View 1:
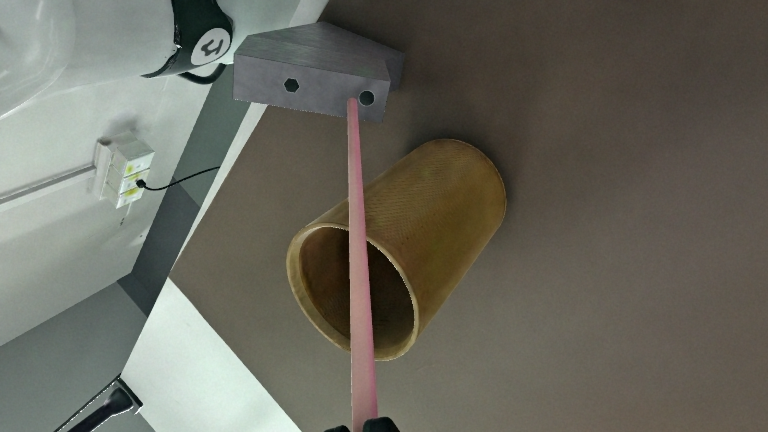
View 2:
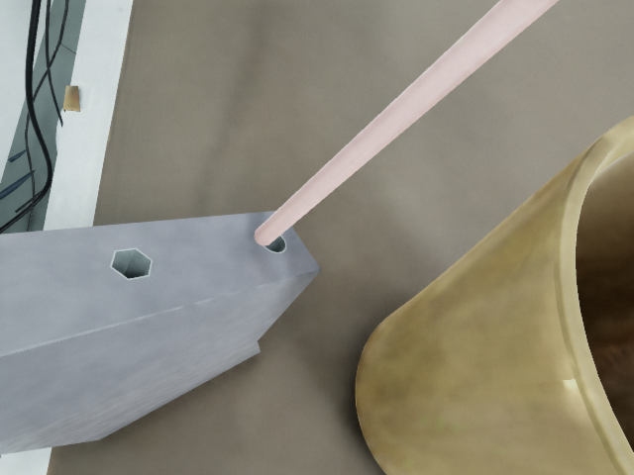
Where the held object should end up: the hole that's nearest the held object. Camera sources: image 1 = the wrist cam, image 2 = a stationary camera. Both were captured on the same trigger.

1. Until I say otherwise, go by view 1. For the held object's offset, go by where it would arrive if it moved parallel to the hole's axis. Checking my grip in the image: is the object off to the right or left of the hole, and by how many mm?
Left, 8.1 mm

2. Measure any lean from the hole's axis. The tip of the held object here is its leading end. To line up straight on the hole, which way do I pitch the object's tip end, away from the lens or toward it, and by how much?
Away from the lens, 10°

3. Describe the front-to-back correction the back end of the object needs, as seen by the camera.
Leaning toward the camera

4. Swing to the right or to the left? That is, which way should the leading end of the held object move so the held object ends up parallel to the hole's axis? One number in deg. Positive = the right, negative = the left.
-1

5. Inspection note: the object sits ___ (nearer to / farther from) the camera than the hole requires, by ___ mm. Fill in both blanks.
Nearer to, 0.7 mm

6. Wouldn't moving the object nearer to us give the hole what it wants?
No
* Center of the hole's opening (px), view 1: (366, 98)
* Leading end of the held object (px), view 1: (352, 100)
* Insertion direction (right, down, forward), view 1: [-0.08, -0.54, 0.84]
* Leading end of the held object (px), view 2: (260, 239)
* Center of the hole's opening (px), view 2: (272, 240)
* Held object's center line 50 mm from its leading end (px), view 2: (402, 113)
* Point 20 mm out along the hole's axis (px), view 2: (308, 192)
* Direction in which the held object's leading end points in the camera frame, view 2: [-0.63, 0.49, 0.60]
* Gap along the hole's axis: 3.8 mm
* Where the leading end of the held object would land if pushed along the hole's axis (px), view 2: (253, 248)
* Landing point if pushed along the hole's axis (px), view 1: (351, 98)
